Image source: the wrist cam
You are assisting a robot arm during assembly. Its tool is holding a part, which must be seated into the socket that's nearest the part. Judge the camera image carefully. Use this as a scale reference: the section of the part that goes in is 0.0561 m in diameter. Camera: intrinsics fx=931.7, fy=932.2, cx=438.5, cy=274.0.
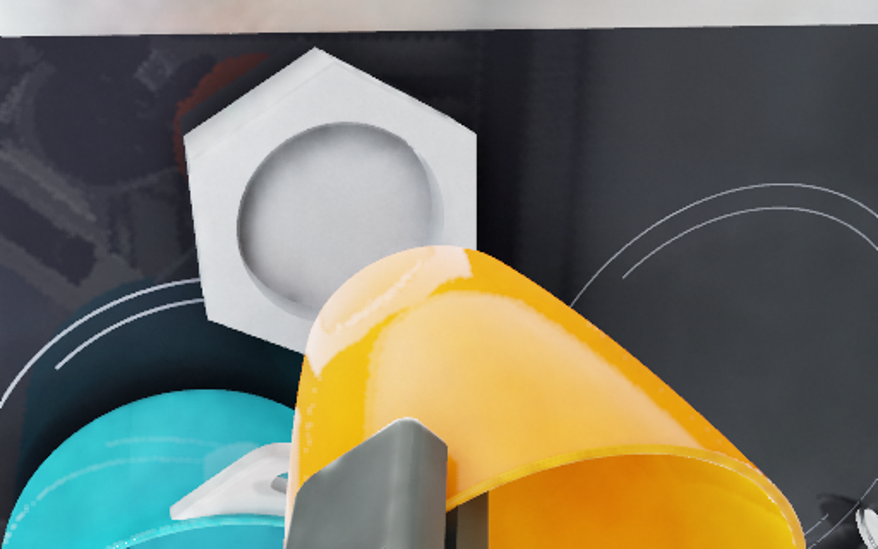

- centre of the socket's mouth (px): (343, 226)
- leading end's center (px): (423, 348)
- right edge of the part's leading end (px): (535, 335)
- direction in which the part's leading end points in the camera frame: [-0.27, -0.50, 0.83]
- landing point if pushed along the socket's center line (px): (356, 249)
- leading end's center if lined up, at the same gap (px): (408, 320)
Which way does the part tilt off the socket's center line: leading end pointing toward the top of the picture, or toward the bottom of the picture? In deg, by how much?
10° up
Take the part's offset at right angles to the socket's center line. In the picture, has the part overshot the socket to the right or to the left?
It has overshot to the right.
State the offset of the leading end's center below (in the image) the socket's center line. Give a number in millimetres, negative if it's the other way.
+6.9
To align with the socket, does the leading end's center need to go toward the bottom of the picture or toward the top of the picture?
up
